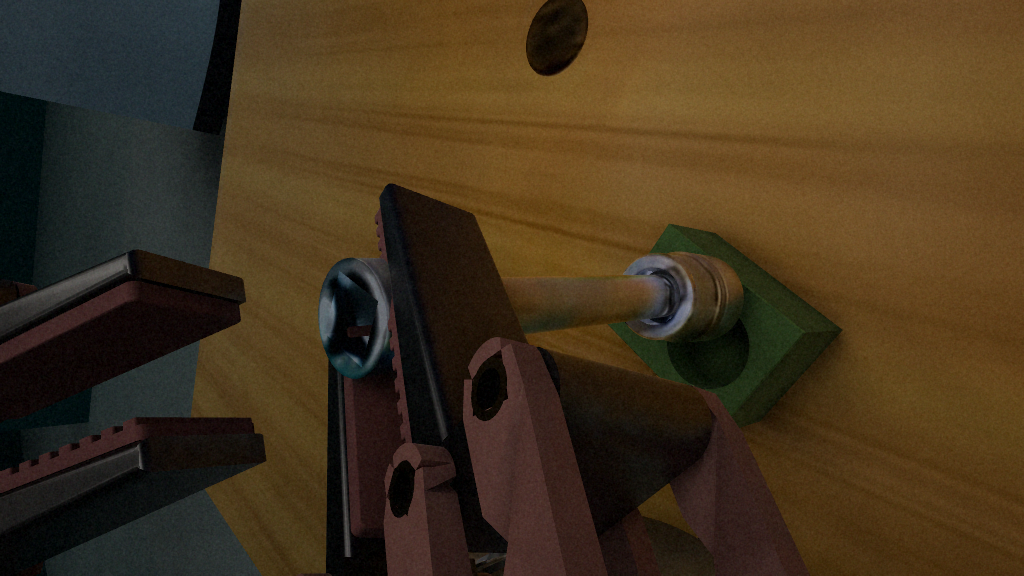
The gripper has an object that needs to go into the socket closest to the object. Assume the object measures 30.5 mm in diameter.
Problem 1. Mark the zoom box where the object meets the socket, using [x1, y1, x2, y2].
[490, 90, 870, 470]
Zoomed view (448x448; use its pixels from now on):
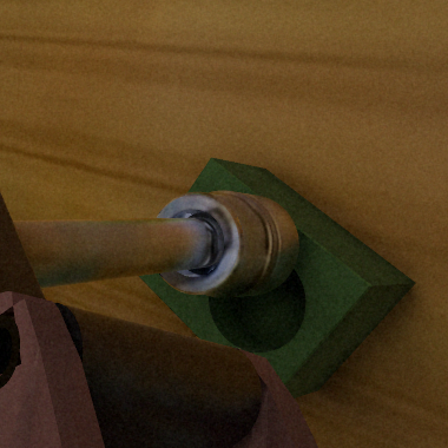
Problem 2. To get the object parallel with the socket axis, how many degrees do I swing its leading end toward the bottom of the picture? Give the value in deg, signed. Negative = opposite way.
0.4
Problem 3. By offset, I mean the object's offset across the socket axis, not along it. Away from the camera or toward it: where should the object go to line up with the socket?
Away from it
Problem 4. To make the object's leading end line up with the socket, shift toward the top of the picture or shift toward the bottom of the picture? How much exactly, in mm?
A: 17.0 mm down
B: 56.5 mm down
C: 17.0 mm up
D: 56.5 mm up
A
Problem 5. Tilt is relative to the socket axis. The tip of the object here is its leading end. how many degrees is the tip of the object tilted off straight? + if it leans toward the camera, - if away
-3.4°
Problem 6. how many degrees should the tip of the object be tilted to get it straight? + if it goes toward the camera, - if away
+3.4°
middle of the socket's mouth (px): (254, 300)
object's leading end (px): (250, 245)
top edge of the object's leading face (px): (247, 195)
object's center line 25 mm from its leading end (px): (211, 243)
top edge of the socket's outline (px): (252, 248)
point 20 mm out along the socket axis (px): (221, 303)
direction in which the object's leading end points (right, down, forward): [0.67, 0.03, 0.75]
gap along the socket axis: 3.8 mm
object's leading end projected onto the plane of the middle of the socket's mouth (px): (255, 245)
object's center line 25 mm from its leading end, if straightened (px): (207, 243)
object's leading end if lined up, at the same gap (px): (248, 300)
